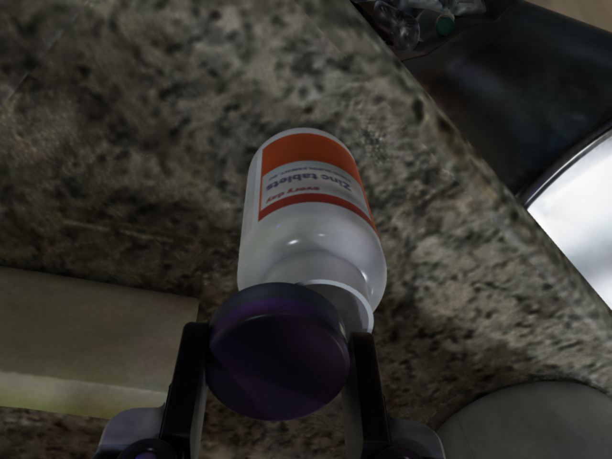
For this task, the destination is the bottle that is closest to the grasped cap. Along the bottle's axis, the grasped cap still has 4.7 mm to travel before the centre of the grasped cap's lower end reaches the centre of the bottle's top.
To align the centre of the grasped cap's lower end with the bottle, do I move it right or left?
right

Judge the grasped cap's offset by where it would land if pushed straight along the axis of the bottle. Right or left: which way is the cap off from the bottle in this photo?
It's off to the left.

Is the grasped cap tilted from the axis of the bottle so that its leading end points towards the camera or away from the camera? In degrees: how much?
3 deg away

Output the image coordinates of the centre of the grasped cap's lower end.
(276, 338)

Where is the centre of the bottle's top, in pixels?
(316, 325)

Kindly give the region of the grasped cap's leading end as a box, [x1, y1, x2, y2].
[207, 281, 344, 388]

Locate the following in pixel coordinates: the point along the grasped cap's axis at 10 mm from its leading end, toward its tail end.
(276, 362)

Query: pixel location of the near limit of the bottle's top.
(315, 278)

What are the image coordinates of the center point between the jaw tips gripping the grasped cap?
(277, 348)

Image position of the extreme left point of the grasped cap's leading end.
(207, 341)

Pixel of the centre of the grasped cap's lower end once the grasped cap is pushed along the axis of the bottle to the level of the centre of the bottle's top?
(276, 326)

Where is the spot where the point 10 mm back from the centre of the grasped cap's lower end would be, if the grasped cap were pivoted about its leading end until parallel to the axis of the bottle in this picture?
(276, 363)
